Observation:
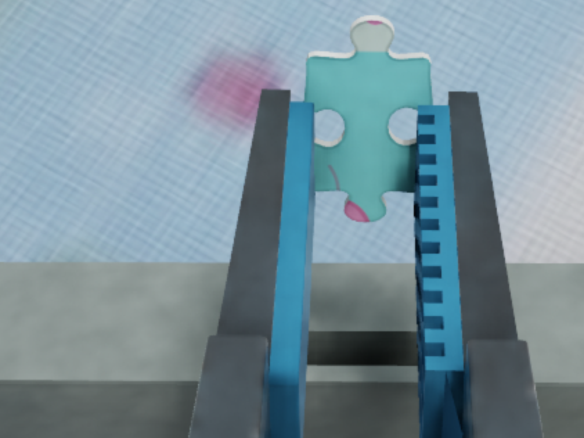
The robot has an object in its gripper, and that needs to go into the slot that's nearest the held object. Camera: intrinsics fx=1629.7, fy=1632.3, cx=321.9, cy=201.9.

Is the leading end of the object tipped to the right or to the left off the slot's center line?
left
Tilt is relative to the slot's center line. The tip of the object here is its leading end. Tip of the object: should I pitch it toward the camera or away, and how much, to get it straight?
Away, 5°
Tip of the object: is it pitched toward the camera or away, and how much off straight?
Toward, 5°
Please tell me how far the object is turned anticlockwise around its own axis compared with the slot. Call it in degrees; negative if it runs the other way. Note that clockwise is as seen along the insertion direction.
0
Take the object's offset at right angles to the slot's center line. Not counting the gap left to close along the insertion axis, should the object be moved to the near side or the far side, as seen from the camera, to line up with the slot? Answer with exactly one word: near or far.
far
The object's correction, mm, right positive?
-0.8 mm
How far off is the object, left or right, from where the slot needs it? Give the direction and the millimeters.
0.8 mm right
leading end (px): (365, 219)
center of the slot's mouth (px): (360, 348)
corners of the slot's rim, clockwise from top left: (285, 330), (435, 331), (437, 365), (283, 365)
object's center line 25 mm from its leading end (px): (368, 49)
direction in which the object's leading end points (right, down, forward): [0.00, 0.83, 0.56]
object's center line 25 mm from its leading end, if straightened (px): (363, 58)
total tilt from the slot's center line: 5°
